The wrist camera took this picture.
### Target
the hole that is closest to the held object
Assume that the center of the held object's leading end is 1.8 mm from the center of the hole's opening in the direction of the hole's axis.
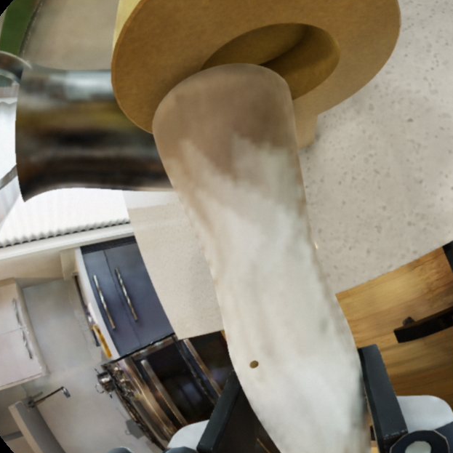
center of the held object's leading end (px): (216, 100)
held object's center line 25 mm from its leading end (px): (235, 166)
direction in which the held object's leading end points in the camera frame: [-0.30, -0.95, 0.00]
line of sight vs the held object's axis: 57°
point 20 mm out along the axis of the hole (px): (287, 125)
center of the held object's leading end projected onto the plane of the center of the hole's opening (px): (214, 96)
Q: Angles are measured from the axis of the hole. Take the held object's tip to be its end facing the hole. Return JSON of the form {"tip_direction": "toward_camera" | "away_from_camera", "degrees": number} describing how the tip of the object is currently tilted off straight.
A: {"tip_direction": "toward_camera", "degrees": 2}
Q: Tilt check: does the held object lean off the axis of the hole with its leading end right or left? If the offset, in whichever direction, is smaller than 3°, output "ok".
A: ok
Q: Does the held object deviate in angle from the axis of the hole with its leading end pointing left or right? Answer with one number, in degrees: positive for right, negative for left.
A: 0
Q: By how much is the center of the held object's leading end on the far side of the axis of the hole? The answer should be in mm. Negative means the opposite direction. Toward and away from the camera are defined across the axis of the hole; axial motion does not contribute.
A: 2
